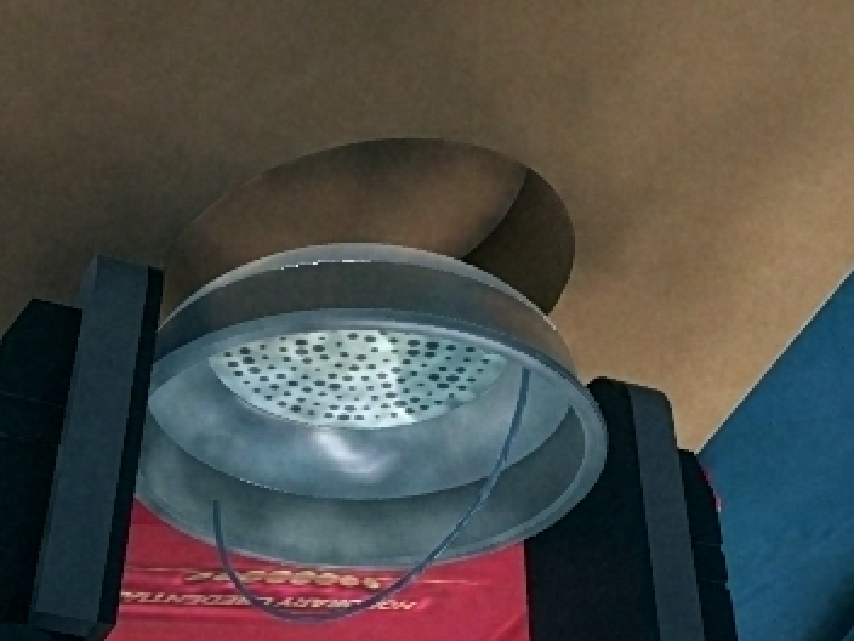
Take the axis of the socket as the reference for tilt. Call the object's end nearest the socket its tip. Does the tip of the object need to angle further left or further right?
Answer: Further left
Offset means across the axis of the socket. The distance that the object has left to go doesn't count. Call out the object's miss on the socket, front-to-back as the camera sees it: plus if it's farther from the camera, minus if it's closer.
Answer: -6 mm
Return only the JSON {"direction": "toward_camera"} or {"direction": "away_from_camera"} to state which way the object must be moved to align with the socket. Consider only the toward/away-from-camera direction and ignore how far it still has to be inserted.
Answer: {"direction": "away_from_camera"}
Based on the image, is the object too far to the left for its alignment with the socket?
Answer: Yes
